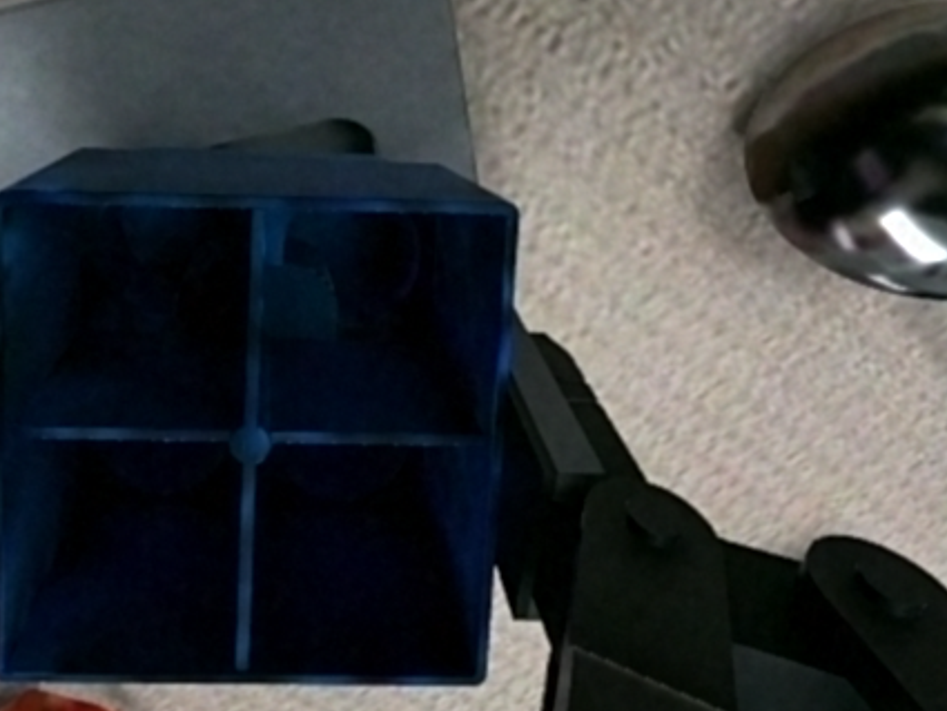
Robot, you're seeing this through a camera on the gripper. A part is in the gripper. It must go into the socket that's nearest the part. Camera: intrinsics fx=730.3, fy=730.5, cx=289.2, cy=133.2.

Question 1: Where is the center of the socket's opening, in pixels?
x=259, y=274

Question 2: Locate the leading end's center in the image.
x=257, y=302

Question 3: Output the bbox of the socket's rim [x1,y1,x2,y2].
[73, 108, 422, 414]

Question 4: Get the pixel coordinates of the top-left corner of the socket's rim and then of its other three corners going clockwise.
x=73, y=176, x=372, y=108, x=422, y=360, x=163, y=414

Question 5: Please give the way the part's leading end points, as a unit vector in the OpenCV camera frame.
[-0.03, -0.09, 1.00]

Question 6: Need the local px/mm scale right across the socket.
4.7

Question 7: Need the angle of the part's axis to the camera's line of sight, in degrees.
18°

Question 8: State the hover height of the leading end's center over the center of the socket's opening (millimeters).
10.0 mm

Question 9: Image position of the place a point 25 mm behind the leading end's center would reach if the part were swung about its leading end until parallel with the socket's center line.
x=255, y=388

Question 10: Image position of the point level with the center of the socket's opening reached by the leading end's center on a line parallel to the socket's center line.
x=257, y=274

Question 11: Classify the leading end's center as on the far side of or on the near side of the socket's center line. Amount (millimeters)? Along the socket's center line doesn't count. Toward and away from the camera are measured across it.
Far side, 0.1 mm

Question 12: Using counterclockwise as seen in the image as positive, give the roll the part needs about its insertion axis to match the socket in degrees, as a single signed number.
16

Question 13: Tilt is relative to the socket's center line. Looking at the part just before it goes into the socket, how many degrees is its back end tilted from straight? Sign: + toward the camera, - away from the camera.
+16°

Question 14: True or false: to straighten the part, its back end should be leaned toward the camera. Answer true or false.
false

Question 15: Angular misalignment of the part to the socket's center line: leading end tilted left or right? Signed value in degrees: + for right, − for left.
1

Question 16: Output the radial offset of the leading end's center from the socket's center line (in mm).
0.3 mm
